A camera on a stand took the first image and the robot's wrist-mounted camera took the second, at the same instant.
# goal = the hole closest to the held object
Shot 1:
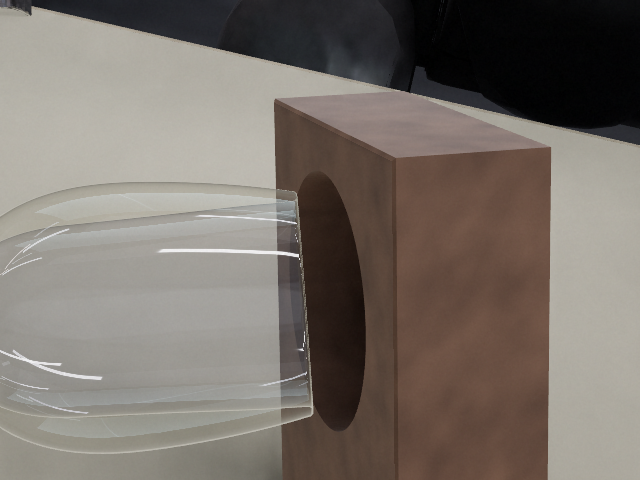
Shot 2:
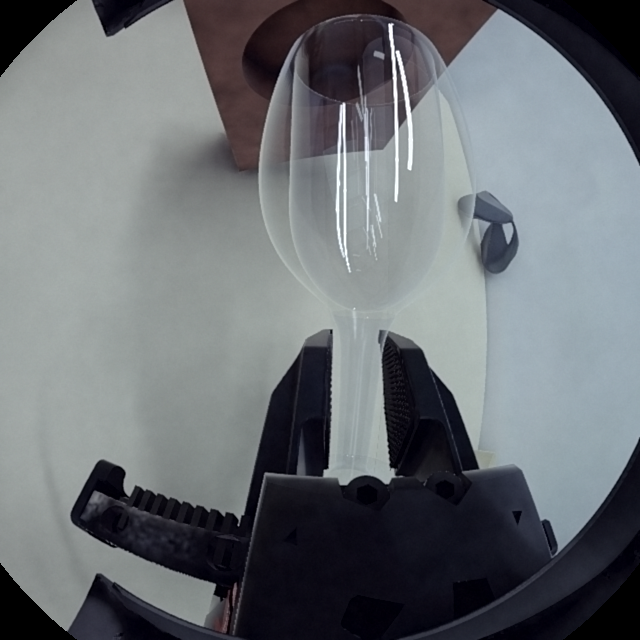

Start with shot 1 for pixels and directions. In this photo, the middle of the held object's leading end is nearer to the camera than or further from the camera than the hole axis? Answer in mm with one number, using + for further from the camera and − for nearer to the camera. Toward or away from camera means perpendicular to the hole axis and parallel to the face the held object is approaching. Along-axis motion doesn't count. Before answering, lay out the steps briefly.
Shot 1: leading end at (305, 303), hole at (325, 301)
Shot 2: leading end at (365, 67), hole at (330, 59)
Let g be the gap along the axis, d the offset away from shot 1's camera, and s the offset downward in shot 1
s ≈ 0.1 mm
In shot 1 it looks 5.0 mm out along the axis: 0.96 g + 0.28 d = 5.0
In shot 2 it looks 11.3 mm across the axis (right is positive): -0.99 d - 0.15 s = 11.3
Solving: g = 8.5 mm, d = -11.4 mm
Answer: -11.4
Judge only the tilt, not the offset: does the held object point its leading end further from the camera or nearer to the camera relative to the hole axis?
Nearer
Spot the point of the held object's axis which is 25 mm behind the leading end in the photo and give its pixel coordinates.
(208, 310)
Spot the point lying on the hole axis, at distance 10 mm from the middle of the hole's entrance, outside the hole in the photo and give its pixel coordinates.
(288, 304)
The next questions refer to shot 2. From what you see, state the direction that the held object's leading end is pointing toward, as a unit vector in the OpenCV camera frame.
[0.04, -0.99, -0.15]
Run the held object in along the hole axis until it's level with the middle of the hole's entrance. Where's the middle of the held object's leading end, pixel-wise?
(358, 54)
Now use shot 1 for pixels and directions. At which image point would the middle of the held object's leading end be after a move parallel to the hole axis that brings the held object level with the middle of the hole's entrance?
(337, 300)
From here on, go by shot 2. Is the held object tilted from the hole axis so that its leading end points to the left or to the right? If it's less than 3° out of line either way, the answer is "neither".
Right
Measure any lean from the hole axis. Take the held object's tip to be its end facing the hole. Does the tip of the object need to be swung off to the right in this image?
No.
